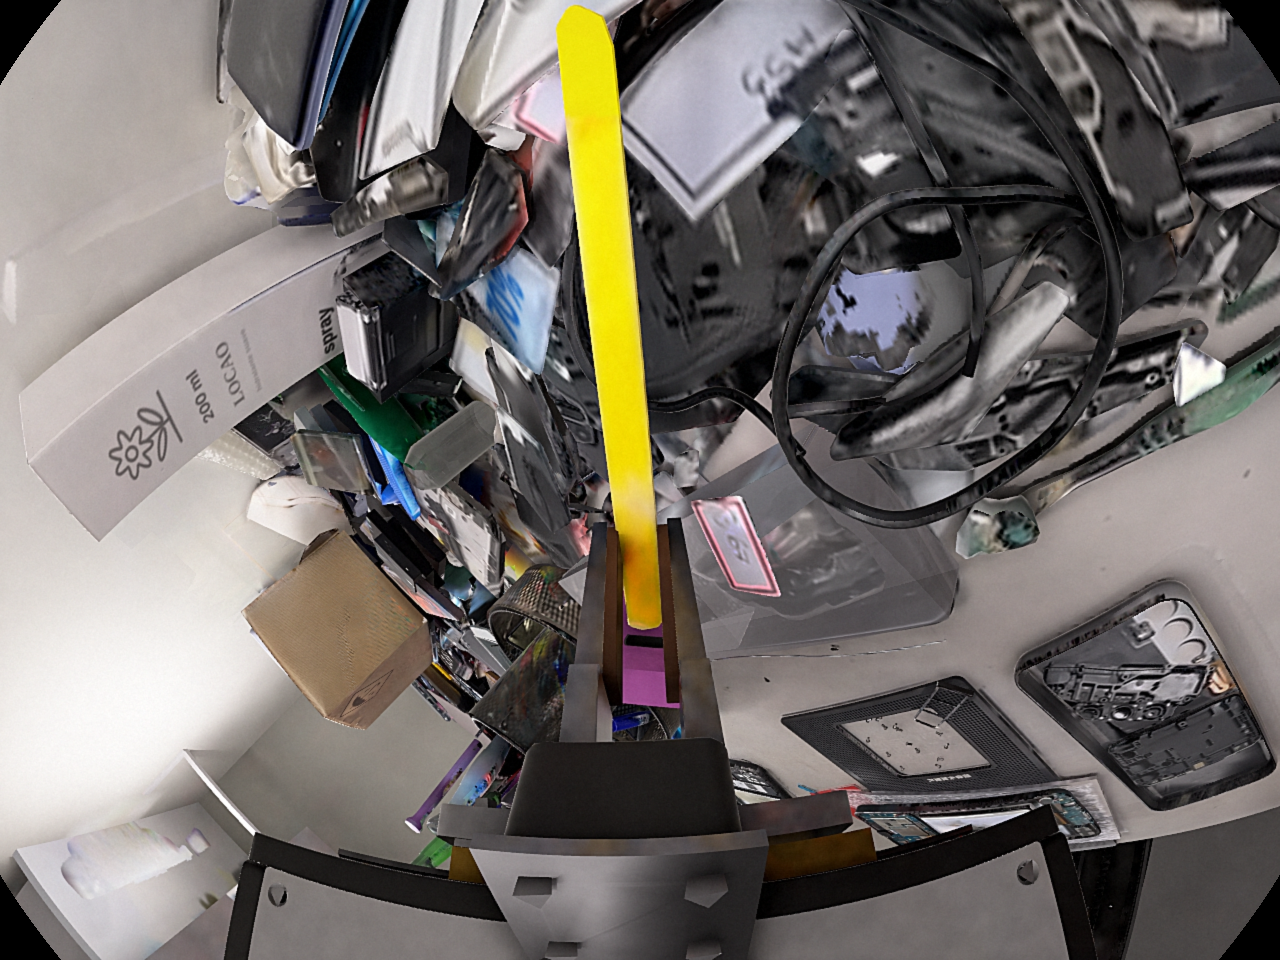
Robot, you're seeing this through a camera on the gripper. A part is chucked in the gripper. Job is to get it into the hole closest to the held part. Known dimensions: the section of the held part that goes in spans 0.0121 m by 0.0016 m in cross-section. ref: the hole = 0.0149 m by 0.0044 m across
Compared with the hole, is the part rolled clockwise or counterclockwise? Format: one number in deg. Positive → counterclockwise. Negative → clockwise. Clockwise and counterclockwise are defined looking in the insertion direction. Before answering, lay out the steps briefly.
Across its leading end, its midline runs from [634, 629] to [658, 628]
Matched to the hole, that would run from [634, 627] to [657, 629]
So it's rolled about 8° counterclockwise
Answer: +8
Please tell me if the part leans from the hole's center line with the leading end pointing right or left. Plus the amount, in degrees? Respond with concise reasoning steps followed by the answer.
Leading end at [646, 628]
50 mm back along its center line: [634, 523]
If it were straight, that would be at [632, 525]
The difference has a component of 2.3 px right
At about 3.81 px/mm, that's 2.3 / 3.81 = 0.6 mm
Its rear end leans asin(0.6 / 50) = 1° that way, so its leading end points left
Answer: left, 1°
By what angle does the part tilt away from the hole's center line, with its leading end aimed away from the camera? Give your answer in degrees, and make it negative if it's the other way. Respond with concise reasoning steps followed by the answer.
If it were straight, the part would be seen about 33° from end-on
It's seen about 34° from end-on
Its rear end leans 34 - 33 = 1° away from the camera, so its leading end points towards the camera
Answer: -1
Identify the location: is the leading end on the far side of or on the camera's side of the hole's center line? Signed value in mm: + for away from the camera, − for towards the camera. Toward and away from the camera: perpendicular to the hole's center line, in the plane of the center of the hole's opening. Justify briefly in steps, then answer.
Leading end at [646, 628], hole at [646, 641]
Gap along the axis ≈ 12.0 mm
Pushed straight in, it lands at [648, 647]
Its miss has a component of 5.6 px towards the camera
Scale that way ≈ 2.38 px/mm
Offset = 5.6 / 2.38 = 2.4 mm
Answer: -2.4
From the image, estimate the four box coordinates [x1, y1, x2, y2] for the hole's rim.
[625, 635, 667, 647]
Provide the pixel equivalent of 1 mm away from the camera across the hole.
2.4
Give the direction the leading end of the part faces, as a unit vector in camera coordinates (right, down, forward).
[0.07, 0.76, 0.64]
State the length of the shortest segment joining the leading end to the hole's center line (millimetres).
2.4 mm
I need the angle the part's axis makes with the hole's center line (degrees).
1°
